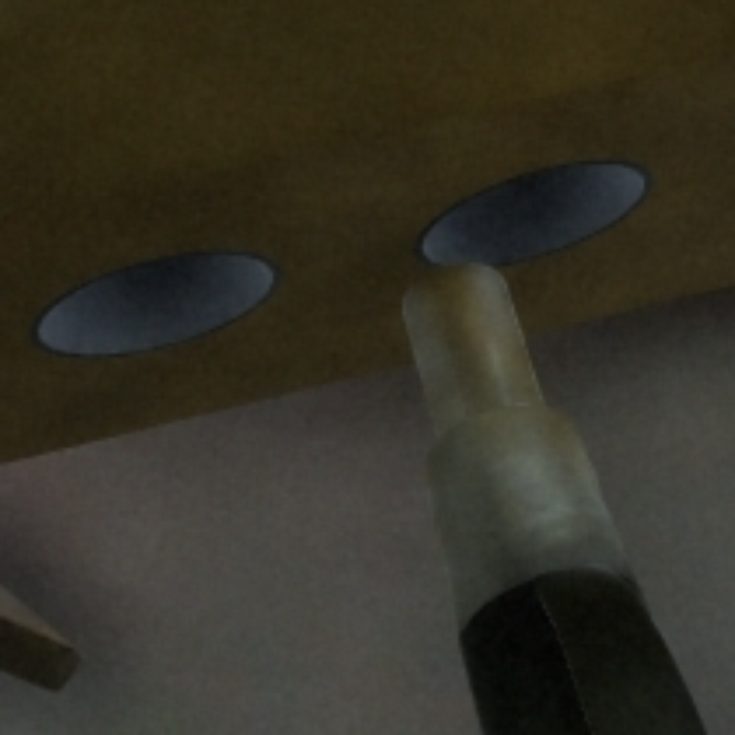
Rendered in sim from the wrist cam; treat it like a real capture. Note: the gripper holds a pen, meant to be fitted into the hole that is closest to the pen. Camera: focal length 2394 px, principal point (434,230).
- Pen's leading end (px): (452,293)
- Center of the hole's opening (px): (533,217)
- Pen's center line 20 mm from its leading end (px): (545,584)
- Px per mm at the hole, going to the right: 16.9
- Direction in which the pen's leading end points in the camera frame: [-0.23, -0.73, 0.64]
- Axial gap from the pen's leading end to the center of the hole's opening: 0.0044 m
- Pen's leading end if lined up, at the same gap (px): (555,284)
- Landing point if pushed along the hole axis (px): (431,224)
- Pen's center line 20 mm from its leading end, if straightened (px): (556,628)

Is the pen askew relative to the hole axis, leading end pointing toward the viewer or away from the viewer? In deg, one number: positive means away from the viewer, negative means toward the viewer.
19

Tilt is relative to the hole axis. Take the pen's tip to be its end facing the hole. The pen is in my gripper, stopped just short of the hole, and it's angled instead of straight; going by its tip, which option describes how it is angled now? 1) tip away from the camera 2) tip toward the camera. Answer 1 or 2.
1

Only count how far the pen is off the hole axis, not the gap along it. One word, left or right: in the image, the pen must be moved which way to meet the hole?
right

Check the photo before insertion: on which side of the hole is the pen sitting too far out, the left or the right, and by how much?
The left, 5.8 mm

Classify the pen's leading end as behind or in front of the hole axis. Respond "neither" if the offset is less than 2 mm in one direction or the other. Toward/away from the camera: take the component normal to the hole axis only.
In front
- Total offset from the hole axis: 0.0071 m
